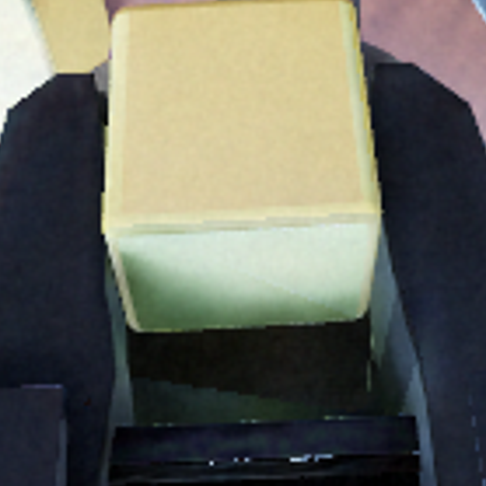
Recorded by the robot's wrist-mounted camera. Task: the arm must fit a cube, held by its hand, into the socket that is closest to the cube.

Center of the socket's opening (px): [246, 253]
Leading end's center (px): [243, 216]
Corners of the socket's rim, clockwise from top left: [147, 120], [388, 151], [366, 414], [86, 369]
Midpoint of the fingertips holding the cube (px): [240, 114]
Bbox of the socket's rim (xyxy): [86, 120, 388, 414]
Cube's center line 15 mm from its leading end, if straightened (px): [238, 164]
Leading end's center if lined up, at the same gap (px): [246, 250]
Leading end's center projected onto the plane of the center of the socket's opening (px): [243, 219]
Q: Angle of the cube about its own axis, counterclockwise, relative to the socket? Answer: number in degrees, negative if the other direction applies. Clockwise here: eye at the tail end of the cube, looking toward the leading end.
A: +12
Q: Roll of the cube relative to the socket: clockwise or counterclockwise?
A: Counterclockwise
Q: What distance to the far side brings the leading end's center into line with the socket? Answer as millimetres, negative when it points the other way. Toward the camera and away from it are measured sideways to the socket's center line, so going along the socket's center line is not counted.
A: -4.6
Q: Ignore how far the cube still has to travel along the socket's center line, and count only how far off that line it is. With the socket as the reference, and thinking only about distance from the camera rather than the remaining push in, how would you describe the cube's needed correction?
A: Closer to the camera
